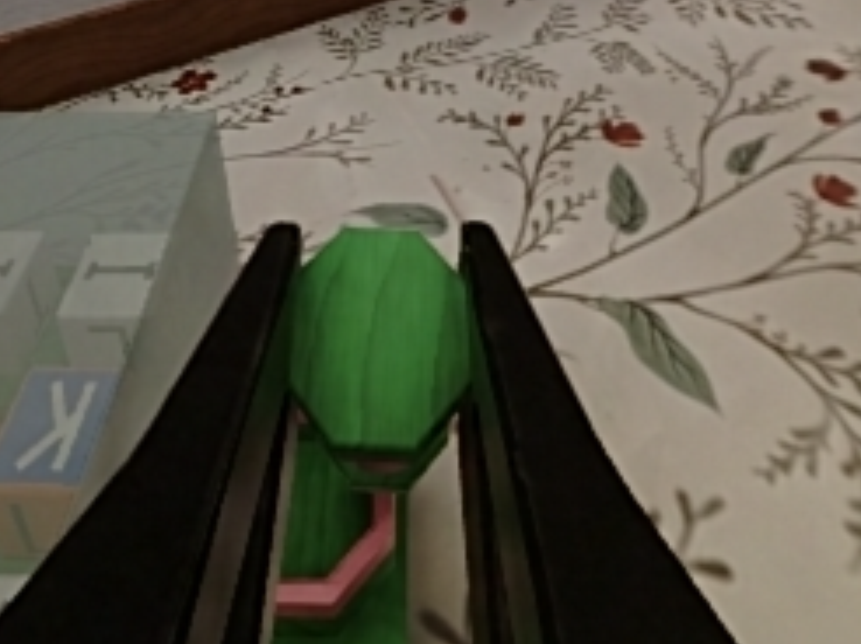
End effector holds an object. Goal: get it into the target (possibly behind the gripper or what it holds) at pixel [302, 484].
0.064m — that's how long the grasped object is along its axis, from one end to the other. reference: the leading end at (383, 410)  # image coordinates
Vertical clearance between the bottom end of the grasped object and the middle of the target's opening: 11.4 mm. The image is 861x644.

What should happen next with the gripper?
Swing the object's back end 2° right and 25° away from the camera, pivoting on its leading end. Shift the object 15 mm left and 3 mm towards the camera. Then guide it straight in.
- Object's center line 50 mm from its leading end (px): (379, 353)
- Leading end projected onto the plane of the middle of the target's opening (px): (385, 451)
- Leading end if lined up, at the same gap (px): (297, 443)
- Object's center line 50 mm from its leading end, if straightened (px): (369, 196)
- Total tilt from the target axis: 25°
